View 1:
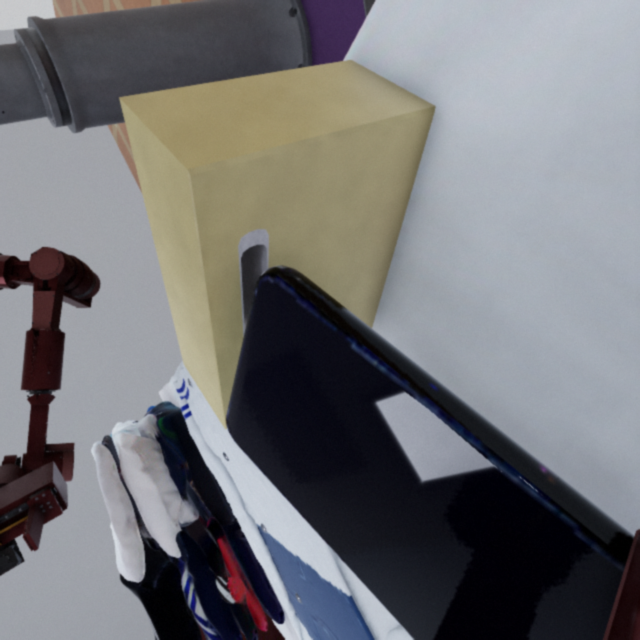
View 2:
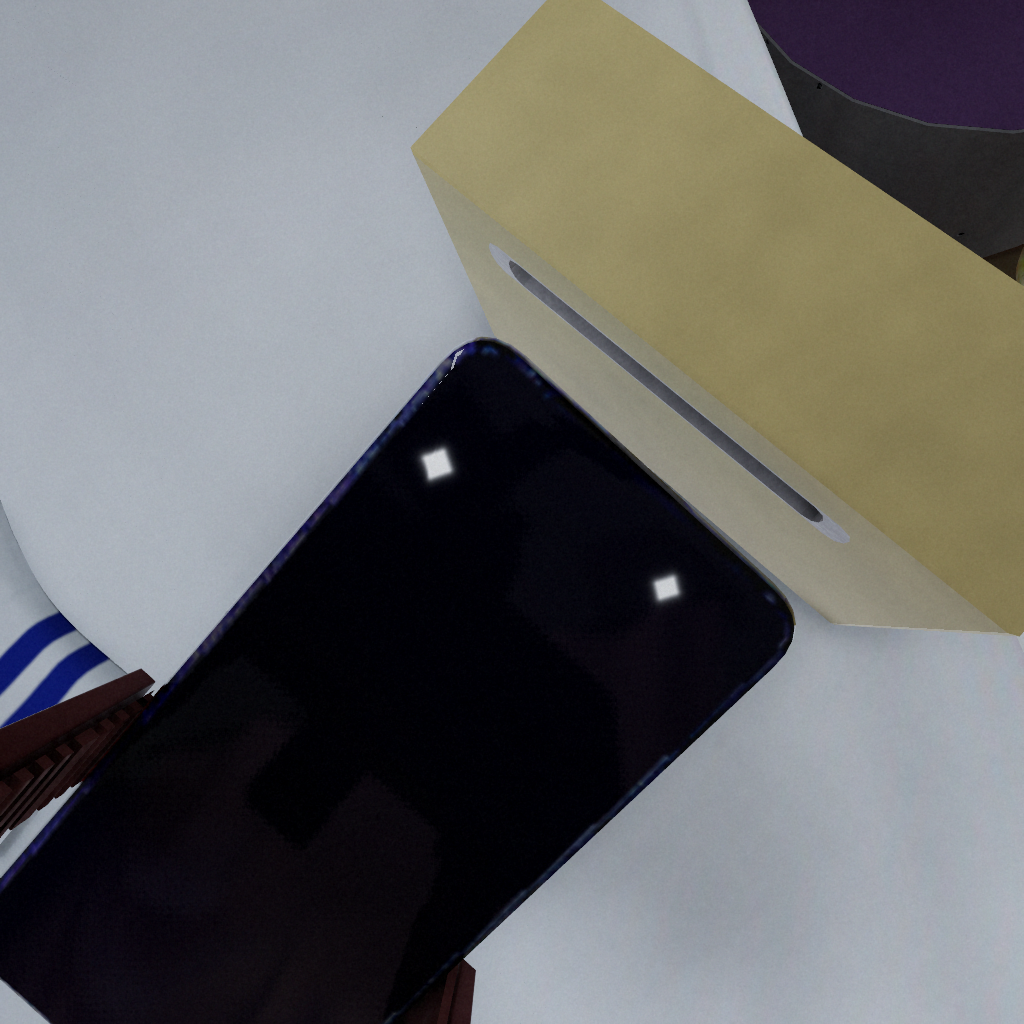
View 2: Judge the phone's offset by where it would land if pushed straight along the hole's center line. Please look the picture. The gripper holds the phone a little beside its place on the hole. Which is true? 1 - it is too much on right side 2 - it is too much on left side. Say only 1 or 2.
1
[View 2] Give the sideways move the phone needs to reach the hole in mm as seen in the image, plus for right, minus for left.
-9 mm
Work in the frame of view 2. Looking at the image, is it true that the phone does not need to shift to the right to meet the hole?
Yes
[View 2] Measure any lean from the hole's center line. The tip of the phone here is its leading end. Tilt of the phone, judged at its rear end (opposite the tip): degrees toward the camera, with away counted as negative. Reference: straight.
-9°
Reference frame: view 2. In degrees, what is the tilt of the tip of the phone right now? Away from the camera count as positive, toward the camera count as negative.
-9°
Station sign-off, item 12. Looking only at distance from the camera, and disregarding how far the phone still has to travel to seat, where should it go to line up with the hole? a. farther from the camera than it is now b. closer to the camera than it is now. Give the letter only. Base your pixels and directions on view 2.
a
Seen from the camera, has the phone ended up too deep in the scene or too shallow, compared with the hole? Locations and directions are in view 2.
Too shallow
